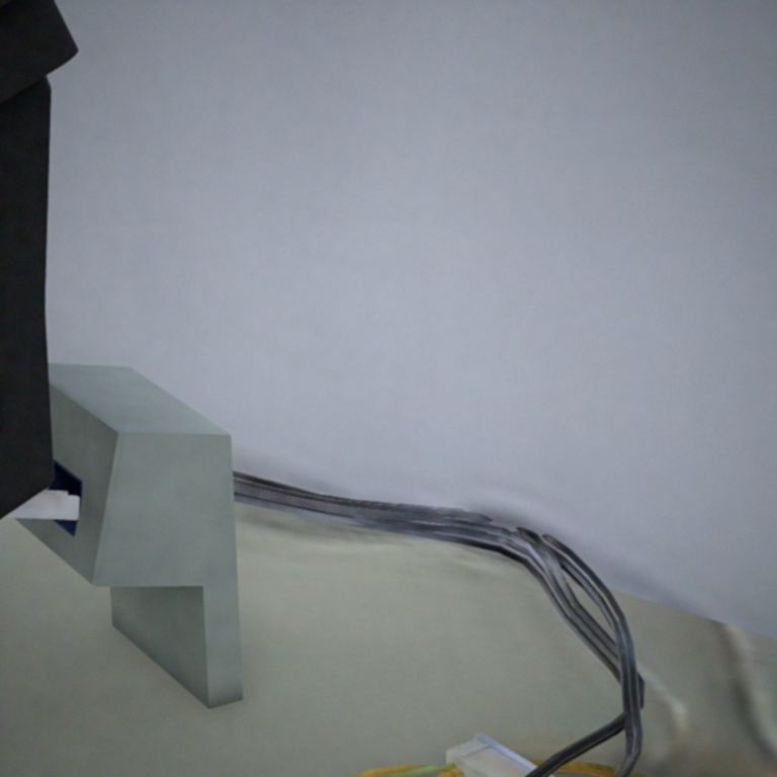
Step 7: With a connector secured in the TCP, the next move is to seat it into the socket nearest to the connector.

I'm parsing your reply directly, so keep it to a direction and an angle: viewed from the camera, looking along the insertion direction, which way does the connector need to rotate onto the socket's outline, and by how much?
clockwise 16°
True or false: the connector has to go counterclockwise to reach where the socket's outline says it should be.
False.
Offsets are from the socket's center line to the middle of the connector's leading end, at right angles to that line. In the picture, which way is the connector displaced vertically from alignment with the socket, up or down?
Down
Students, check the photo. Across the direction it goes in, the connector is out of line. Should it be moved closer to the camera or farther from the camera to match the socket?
Farther
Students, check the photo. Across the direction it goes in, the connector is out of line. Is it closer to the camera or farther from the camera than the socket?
Closer
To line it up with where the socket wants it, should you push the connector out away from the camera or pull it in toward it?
Push out
